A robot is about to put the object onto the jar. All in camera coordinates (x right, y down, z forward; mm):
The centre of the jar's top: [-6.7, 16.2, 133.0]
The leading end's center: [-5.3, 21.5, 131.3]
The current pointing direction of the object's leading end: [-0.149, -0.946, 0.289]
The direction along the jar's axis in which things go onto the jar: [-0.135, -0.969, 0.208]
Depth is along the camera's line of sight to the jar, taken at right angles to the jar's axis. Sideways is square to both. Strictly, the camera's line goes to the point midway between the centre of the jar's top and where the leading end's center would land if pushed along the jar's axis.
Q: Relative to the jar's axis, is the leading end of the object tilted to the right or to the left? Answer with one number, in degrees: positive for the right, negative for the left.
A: -0.7
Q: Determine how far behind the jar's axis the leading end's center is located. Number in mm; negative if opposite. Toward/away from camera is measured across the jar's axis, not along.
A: -0.5
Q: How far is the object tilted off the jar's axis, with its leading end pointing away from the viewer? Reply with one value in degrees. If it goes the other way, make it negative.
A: 4.8
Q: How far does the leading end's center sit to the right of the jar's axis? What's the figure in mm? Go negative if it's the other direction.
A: 0.6
